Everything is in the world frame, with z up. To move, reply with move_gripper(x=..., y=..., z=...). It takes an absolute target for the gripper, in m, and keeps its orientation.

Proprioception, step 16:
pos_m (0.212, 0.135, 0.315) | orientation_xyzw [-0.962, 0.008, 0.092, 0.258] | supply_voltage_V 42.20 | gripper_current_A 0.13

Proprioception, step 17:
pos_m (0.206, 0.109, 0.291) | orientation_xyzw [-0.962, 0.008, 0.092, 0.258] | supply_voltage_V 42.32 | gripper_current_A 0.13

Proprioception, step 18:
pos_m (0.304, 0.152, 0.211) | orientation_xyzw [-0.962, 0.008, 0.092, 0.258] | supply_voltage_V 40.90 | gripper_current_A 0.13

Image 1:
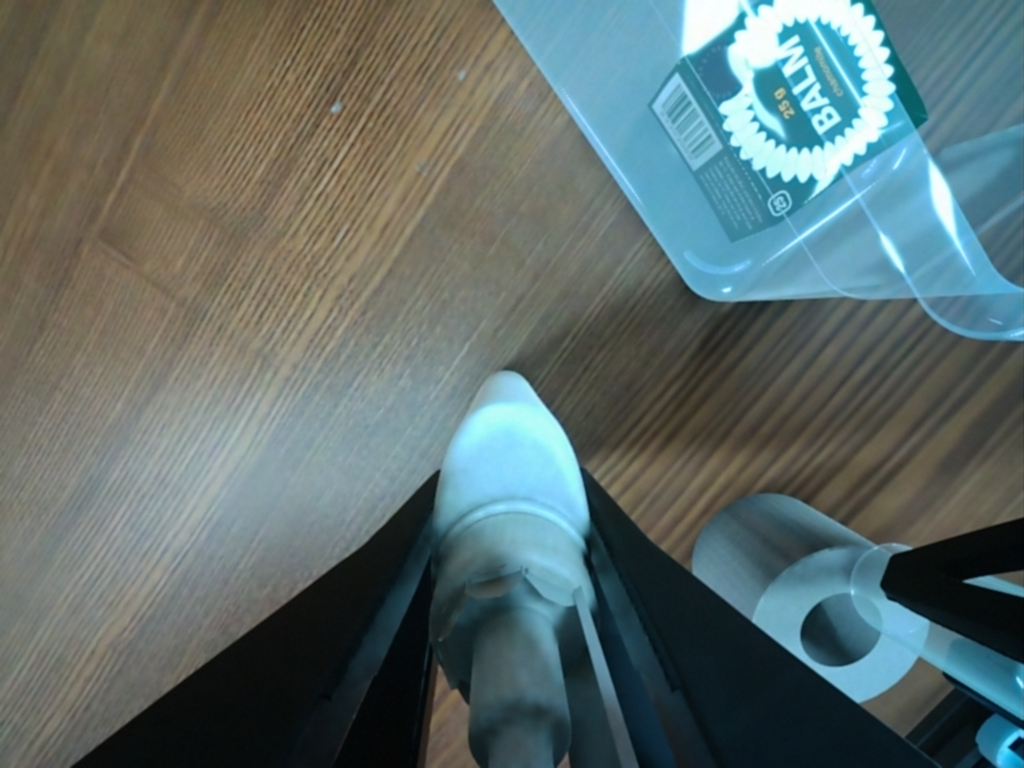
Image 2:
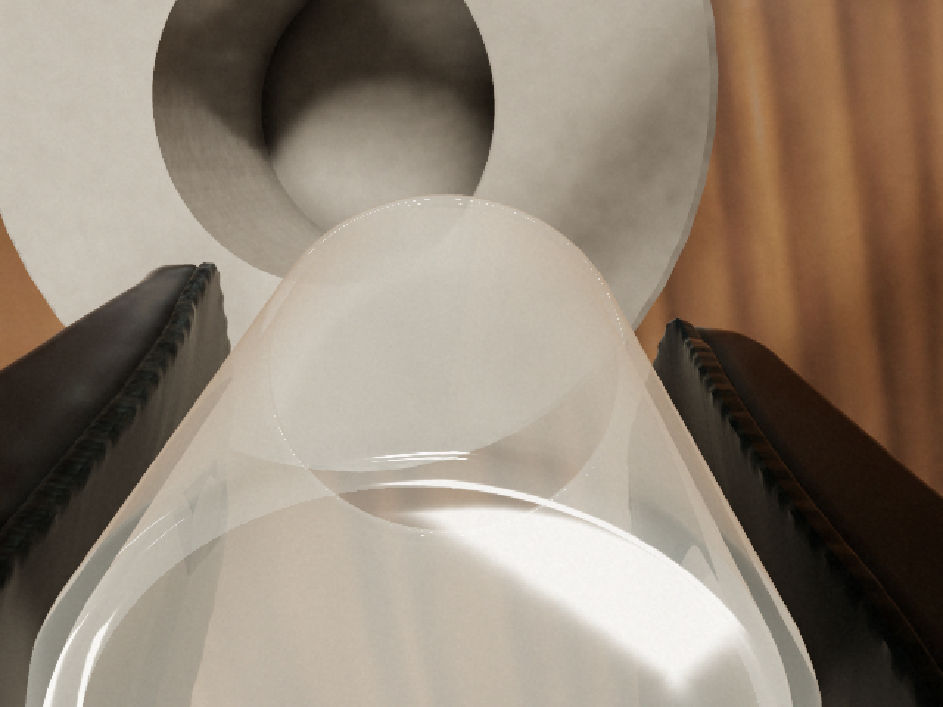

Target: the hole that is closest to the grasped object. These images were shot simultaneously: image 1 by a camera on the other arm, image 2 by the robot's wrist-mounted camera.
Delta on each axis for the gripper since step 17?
(0.098, 0.043, -0.080)
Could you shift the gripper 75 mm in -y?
move_gripper(x=0.304, y=0.077, z=0.211)
